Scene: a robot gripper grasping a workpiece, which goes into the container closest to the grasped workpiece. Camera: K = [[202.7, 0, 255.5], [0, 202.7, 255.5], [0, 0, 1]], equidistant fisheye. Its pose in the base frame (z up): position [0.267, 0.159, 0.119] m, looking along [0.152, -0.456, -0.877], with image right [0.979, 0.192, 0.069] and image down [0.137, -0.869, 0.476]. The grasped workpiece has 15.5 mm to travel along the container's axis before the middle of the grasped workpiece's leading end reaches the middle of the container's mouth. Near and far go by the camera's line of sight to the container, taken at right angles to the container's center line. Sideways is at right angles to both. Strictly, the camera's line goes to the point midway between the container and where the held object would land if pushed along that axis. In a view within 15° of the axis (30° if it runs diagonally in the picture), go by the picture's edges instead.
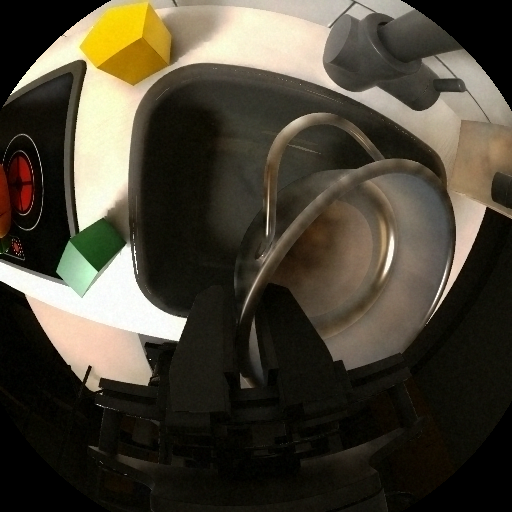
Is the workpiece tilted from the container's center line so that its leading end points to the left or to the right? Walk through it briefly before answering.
Leading end at (324, 265)
50 mm back along its center line: (379, 313)
If it were straight, that would be at (362, 325)
The difference has a component of 20.9 px to the right
At about 2.33 px/mm, that's 20.9 / 2.33 = 9.0 mm
Its rear end leans asin(9.0 / 50) = 10° that way, so its leading end points to the left
Final answer: Left

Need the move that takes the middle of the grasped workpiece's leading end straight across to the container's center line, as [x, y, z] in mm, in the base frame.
[-6.9, 13.5, 0.0]

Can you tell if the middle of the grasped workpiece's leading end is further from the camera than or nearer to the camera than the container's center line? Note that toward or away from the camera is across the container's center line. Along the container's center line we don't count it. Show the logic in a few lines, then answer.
Leading end at (324, 265), container at (313, 232)
Gap along the axis ≈ 15.5 mm
Pushed straight in, it lands at (316, 253)
Its miss has a component of 18.0 px further from the camera
Scale that way ≈ 1.3 px/mm
Offset = 18.0 / 1.3 = 13.8 mm
Final answer: Further

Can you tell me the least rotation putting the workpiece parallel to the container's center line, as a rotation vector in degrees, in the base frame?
[7, -8, 0]

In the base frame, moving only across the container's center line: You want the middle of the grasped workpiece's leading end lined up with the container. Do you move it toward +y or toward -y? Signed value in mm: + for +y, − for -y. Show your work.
Move to the right ≈ 6.4 mm, along [0.62, 0.79, 0.00]
Move further from the camera ≈ -13.8 mm, along [0.79, -0.62, 0.00]
y: 6.4 × 0.79 + -13.8 × -0.62 = 13.6 mm
Final answer: 13.6
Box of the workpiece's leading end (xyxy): [246, 184, 380, 326]
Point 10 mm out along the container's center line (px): (318, 239)
